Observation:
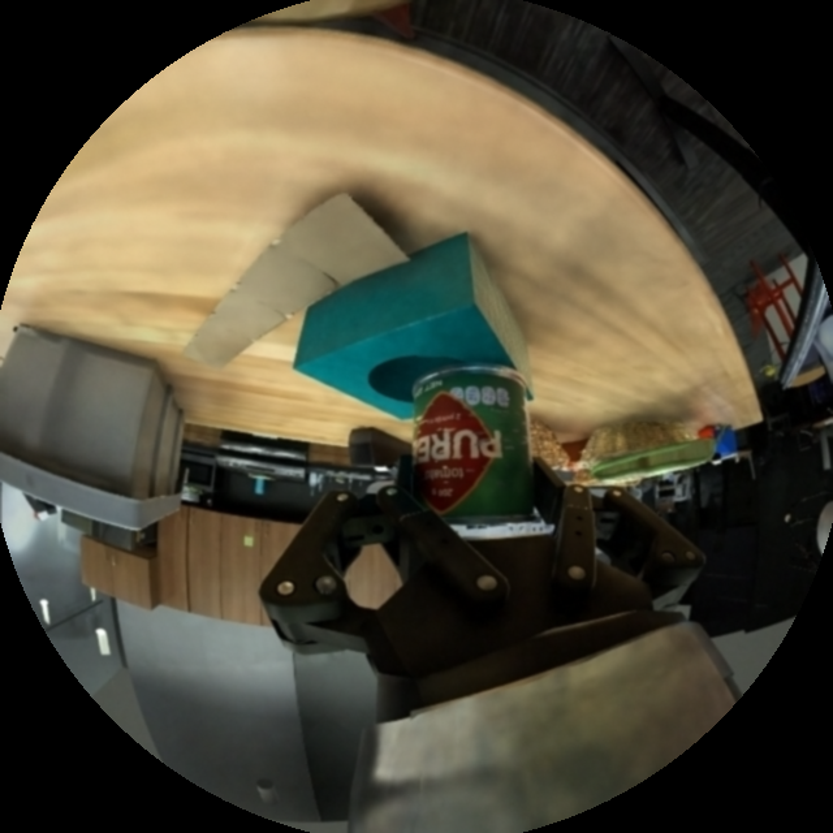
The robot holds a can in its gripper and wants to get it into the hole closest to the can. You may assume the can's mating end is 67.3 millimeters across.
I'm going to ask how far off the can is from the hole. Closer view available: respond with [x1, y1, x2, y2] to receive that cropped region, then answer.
[250, 240, 640, 630]
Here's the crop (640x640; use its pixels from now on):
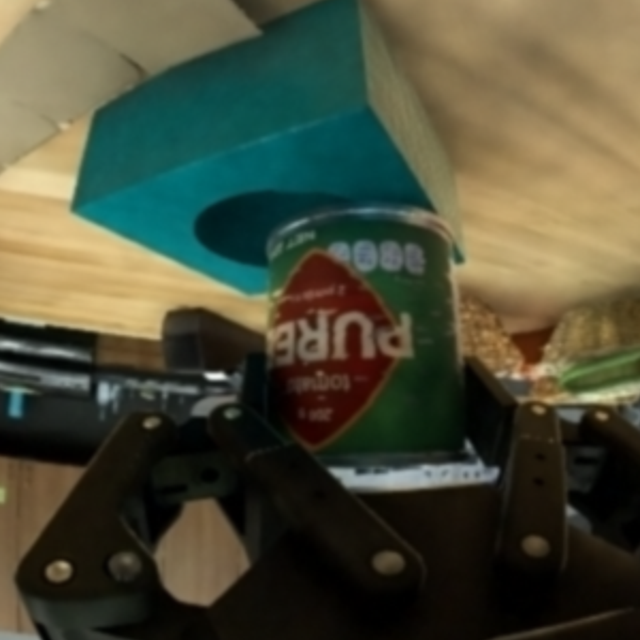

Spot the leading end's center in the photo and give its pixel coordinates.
[360, 246]

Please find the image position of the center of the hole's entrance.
[289, 236]

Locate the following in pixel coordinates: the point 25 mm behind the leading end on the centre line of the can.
[362, 313]

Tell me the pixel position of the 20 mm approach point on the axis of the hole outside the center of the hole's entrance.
[288, 290]

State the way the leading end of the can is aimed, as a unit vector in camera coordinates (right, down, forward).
[0.03, -0.95, 0.32]

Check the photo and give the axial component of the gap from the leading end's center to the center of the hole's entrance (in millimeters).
2.1 mm

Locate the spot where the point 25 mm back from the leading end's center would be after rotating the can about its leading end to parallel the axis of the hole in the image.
[362, 313]

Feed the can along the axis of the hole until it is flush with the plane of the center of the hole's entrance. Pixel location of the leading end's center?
[360, 240]

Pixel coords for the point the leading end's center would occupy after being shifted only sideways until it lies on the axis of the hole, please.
[289, 242]

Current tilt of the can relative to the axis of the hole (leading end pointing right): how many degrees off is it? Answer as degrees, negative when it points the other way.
-1

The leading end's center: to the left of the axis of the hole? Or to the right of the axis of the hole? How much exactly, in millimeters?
Right, 25.1 mm

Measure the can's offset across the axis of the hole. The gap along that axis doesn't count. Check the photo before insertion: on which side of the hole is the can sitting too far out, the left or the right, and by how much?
The right, 25.1 mm

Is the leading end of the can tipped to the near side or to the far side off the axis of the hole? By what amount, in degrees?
Far side, 1°

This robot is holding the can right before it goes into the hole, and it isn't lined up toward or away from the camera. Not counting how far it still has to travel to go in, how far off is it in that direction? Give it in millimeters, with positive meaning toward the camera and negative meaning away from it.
-3.6 mm

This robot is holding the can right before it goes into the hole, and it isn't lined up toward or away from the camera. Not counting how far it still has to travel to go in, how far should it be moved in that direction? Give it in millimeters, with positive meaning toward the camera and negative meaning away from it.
+3.6 mm
